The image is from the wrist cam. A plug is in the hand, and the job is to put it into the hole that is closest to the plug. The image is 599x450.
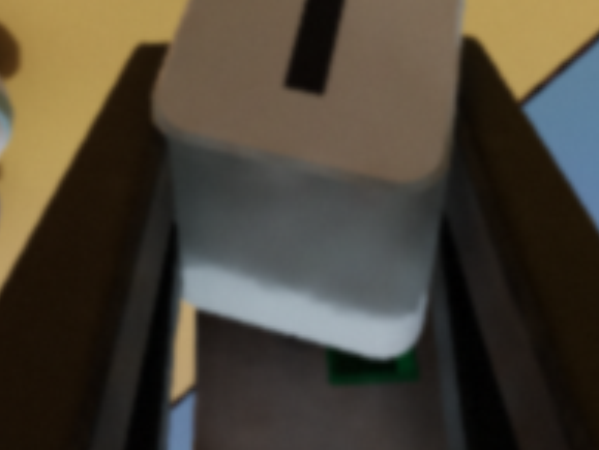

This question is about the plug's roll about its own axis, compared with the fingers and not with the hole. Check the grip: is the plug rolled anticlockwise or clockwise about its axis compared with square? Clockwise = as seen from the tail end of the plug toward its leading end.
clockwise

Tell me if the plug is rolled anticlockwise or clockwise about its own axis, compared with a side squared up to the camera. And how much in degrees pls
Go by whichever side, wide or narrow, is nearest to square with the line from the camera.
clockwise, 9°

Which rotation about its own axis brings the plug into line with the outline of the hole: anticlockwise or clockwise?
anticlockwise

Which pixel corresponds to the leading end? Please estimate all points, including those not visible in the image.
(306, 283)

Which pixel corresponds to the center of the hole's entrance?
(363, 290)

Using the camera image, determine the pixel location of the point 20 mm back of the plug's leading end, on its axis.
(312, 183)

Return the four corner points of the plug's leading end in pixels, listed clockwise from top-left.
(298, 217), (340, 229), (316, 357), (269, 343)

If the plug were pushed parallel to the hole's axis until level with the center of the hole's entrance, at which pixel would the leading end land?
(306, 288)

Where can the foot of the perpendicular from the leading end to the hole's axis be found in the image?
(363, 286)
